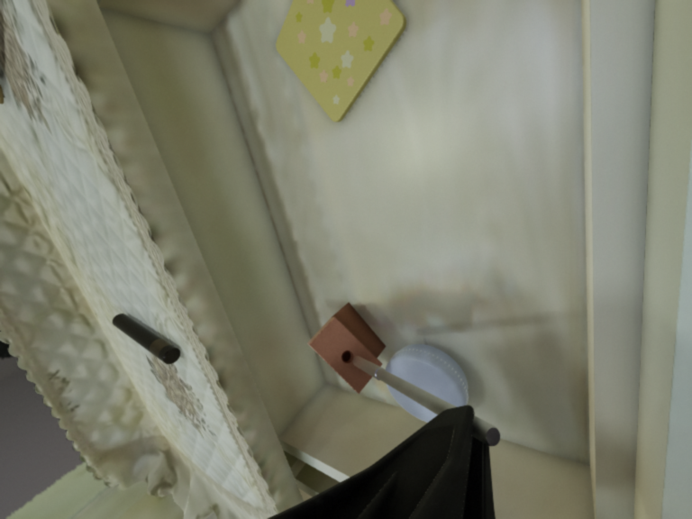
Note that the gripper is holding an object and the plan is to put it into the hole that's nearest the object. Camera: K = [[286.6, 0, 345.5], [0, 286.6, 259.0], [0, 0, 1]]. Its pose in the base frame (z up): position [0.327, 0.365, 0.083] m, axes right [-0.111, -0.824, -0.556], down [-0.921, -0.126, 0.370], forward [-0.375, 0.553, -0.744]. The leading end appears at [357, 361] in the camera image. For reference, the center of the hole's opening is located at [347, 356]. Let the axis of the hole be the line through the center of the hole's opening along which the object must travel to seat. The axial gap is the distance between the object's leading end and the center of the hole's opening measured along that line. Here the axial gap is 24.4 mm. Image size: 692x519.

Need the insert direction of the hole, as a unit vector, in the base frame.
[-0.55, 0.67, -0.51]
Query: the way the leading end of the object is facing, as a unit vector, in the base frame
[-0.47, 0.73, -0.49]
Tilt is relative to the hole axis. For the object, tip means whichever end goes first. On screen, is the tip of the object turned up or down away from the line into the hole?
up
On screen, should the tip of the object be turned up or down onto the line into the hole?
down
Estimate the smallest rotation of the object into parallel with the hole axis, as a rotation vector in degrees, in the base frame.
[-3, 2, 5]
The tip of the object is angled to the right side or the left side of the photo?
It is angled to the left side.
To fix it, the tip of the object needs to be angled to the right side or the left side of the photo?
It needs to be angled to the right side.
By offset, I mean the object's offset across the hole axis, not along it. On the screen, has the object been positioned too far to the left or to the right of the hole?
It has been positioned too far to the right.
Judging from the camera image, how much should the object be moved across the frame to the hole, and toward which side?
3.1 mm toward the left
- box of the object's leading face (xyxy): [352, 356, 362, 366]
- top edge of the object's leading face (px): [357, 356]
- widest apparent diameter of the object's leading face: 10 px
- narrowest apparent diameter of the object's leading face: 9 px
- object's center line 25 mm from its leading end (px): [367, 366]
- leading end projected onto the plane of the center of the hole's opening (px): [350, 358]
